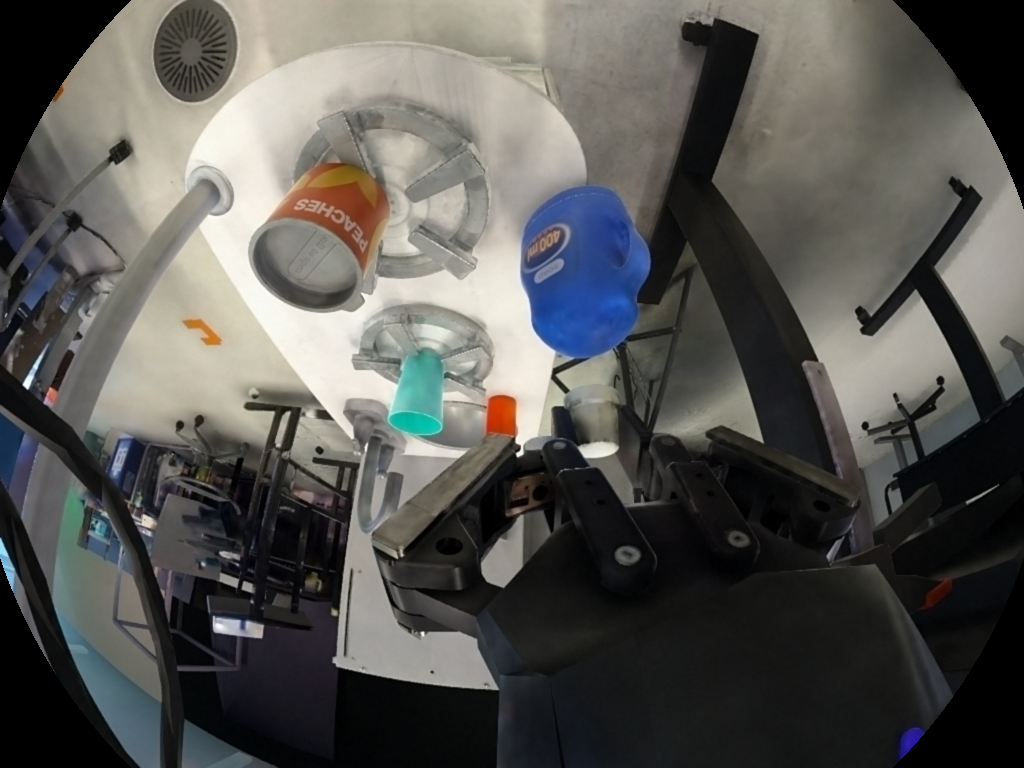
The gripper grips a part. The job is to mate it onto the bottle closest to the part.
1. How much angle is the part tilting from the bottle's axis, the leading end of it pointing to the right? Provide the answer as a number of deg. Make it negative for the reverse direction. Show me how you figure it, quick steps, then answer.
Leading end at [591, 398]
20 mm back along its center line: [595, 439]
If it were straight, that would be at [594, 439]
The difference has a component of 0.5 px to the right
At about 2.36 px/mm, that's 0.5 / 2.36 = 0.2 mm
Its back end leans asin(0.2 / 20) = 1° that way, so its leading end points to the left
=> -1

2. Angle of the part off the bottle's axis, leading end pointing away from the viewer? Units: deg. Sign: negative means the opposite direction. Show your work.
If it were straight, the part would be seen about 62° from end-on
It's seen about 62° from end-on
Its back end leans 62 - 62 = 0°
=> 0

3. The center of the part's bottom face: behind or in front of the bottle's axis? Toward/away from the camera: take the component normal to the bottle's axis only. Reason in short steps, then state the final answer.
Leading end at [591, 398], bottle at [592, 348]
Gap along the axis ≈ 23.2 mm
Pushed straight on, it lands at [587, 355]
Its miss has a component of 6.5 px away from the viewer
Scale that way ≈ 1.23 px/mm
Offset = 6.5 / 1.23 = 5.3 mm
=> behind

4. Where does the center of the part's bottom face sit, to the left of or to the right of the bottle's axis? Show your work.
Leading end at [591, 398], bottle at [592, 348]
Gap along the axis ≈ 23.2 mm
Pushed straight on, it lands at [587, 355]
Its miss has a component of 5.9 px to the left
Scale that way ≈ 2.11 px/mm
Offset = 5.9 / 2.11 = 2.8 mm
=> left
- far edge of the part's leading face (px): [592, 410]
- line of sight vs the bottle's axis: 54 degrees
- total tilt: 1 degree
